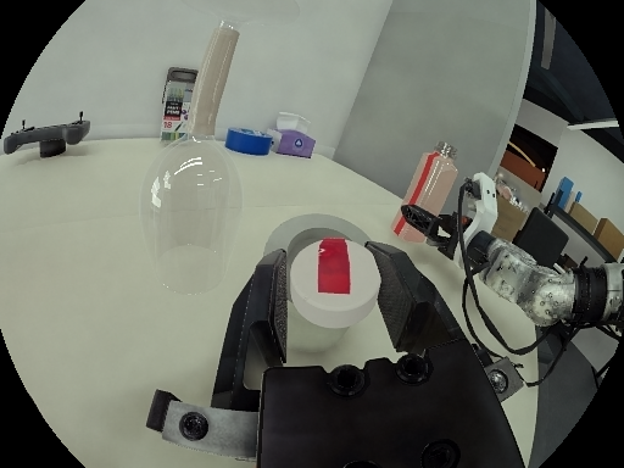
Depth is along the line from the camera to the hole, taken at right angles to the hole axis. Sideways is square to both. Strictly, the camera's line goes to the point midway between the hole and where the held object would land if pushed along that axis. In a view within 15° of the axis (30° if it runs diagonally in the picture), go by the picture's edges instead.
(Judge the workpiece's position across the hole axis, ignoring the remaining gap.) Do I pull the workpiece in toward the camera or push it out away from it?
Push it out away from the camera, 21.1 mm.
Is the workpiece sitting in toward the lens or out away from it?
in
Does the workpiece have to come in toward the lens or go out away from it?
out
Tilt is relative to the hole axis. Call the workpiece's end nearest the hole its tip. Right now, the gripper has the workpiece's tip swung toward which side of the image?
Right
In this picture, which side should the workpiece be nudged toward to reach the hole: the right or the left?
It should be nudged toward the left.
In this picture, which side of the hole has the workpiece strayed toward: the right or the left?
It has strayed toward the right.
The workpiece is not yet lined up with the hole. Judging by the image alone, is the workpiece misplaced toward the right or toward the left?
Toward the right
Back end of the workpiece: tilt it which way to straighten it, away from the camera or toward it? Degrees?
Toward the camera, 2.5°
